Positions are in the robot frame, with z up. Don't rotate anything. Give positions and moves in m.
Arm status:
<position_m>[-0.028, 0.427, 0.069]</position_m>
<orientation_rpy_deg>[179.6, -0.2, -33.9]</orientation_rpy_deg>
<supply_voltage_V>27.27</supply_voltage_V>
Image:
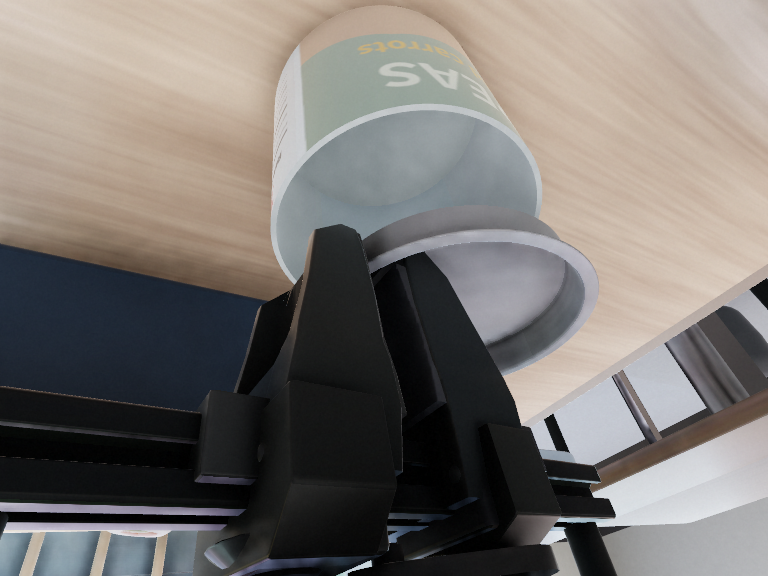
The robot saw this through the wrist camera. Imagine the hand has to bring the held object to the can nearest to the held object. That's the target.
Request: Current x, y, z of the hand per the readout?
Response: [-0.028, 0.427, 0.069]
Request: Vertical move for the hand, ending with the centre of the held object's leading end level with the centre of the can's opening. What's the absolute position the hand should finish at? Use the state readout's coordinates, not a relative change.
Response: [-0.028, 0.427, 0.062]
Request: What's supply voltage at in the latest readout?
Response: 27.27 V
